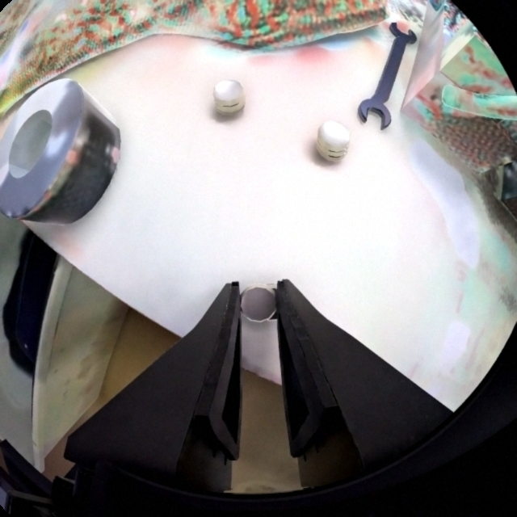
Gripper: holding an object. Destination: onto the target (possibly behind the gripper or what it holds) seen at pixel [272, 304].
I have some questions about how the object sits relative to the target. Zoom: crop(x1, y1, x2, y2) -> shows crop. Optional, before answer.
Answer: crop(210, 260, 310, 360)
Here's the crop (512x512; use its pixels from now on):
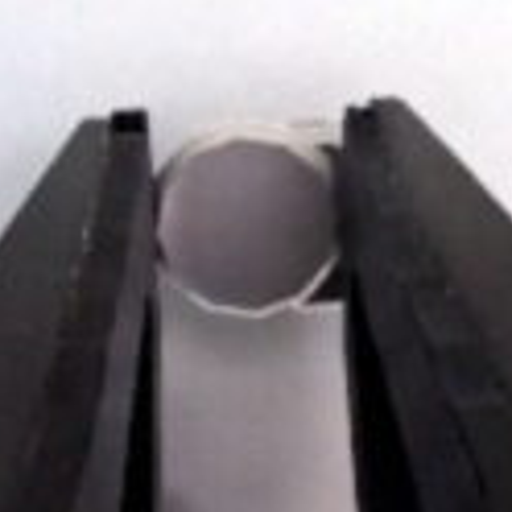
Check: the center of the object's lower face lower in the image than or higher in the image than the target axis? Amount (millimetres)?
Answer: higher, 1.7 mm
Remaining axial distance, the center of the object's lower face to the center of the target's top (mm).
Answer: Hard to tell from nearly end-on: about 0 to 11 mm. A look from the side would help.
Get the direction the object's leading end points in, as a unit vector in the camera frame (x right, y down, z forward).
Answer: [-0.02, -0.07, 1.00]
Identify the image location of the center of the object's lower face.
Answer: x=246, y=212
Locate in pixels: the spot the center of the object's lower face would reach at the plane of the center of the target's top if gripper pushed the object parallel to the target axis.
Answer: x=246, y=205
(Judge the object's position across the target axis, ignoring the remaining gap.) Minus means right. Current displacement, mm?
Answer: 6.2 mm
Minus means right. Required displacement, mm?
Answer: -6.2 mm
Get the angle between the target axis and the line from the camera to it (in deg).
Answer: 12°
